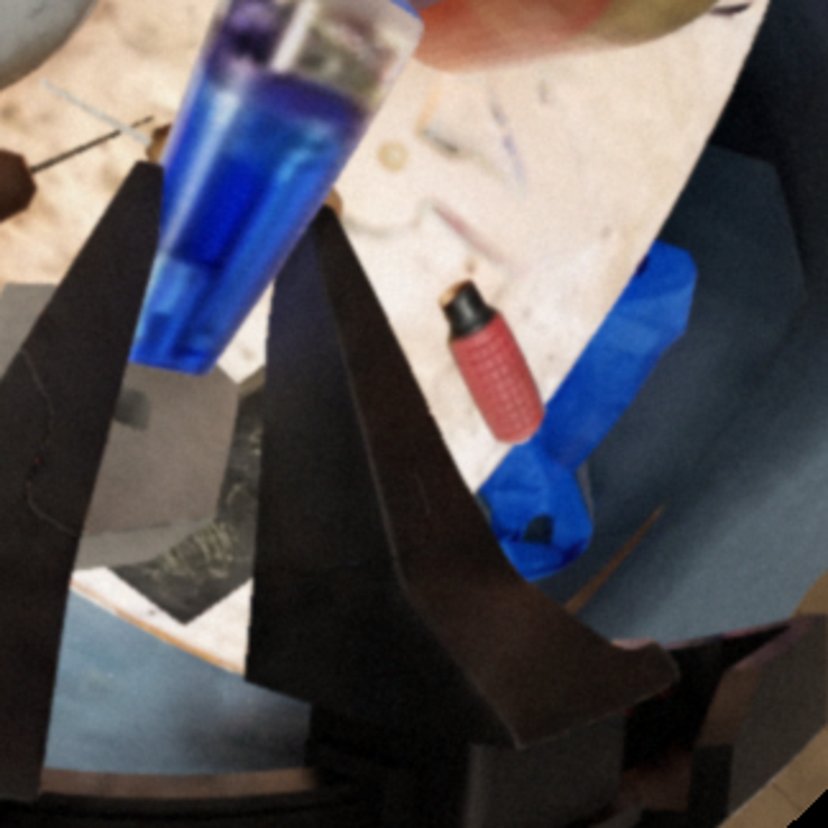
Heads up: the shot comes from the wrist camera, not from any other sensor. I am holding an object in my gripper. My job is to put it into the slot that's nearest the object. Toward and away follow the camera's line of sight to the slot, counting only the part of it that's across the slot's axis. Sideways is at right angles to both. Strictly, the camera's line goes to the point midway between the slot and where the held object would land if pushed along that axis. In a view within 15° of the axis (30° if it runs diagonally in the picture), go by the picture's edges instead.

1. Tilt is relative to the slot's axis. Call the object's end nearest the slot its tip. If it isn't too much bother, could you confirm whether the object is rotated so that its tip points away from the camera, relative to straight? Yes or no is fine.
Yes
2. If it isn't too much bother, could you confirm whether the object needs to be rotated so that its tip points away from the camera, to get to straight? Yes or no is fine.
No
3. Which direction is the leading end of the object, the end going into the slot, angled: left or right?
right
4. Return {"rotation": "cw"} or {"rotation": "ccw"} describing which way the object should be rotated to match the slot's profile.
{"rotation": "cw"}
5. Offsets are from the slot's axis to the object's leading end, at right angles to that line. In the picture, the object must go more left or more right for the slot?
More left
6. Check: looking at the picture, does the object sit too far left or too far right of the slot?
Too far right
